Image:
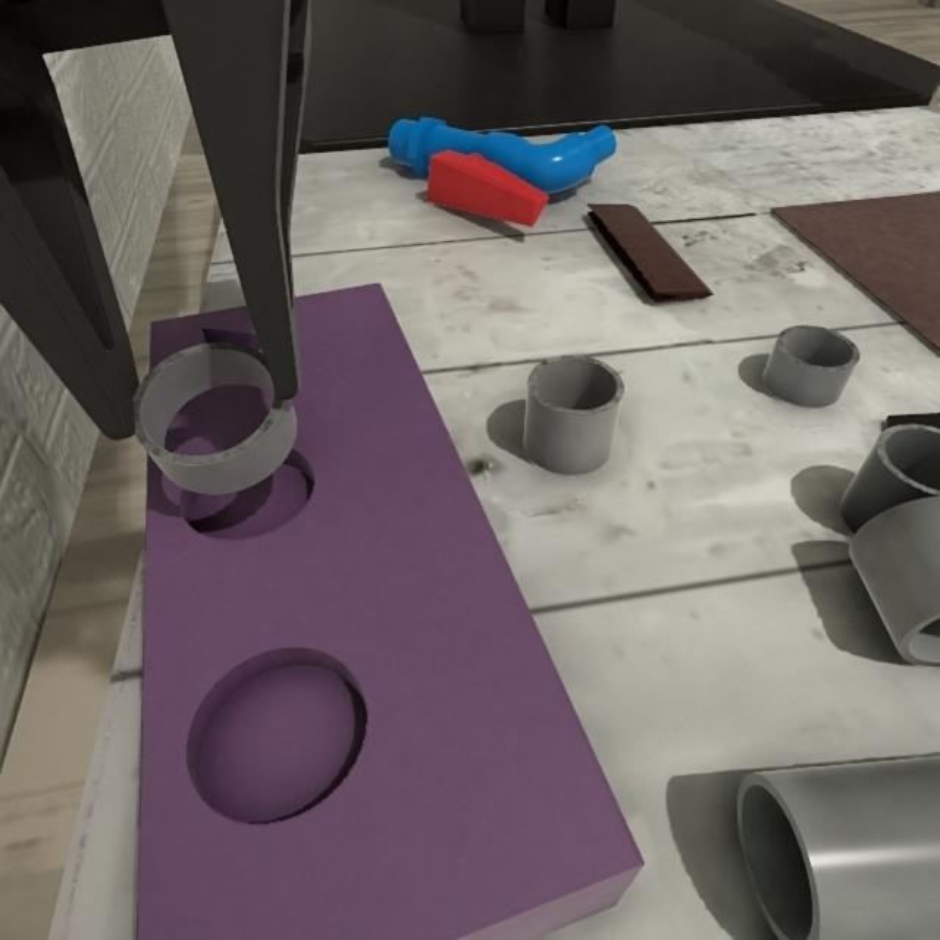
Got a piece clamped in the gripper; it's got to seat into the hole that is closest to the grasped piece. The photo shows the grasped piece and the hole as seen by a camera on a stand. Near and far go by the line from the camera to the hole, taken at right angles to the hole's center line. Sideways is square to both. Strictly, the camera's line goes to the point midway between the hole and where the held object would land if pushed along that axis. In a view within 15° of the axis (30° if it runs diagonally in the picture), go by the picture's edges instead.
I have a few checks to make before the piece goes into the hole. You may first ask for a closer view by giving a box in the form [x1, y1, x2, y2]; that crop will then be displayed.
[110, 300, 370, 560]
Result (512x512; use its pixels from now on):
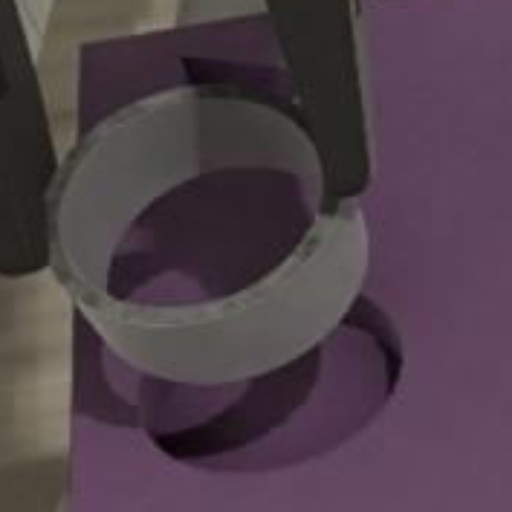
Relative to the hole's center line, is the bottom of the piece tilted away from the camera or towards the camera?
away
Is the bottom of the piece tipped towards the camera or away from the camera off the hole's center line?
away
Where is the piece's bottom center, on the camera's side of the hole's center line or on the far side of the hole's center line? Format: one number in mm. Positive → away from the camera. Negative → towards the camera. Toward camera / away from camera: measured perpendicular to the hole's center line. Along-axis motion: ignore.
0.0
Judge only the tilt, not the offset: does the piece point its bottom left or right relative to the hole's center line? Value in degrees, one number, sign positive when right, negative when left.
5.7
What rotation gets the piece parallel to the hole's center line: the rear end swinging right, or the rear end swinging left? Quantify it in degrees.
right, 5.7 degrees
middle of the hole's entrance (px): [271, 370]
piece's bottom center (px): [229, 262]
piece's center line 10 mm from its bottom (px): [195, 203]
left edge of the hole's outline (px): [138, 416]
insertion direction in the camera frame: [0.01, 0.70, 0.72]
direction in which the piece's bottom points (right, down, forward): [-0.01, 0.50, 0.87]
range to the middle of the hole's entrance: 14.7 cm
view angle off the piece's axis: 37.9 degrees
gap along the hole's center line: 16.1 mm
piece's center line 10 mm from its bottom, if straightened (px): [200, 183]
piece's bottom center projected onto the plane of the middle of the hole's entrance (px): [270, 371]
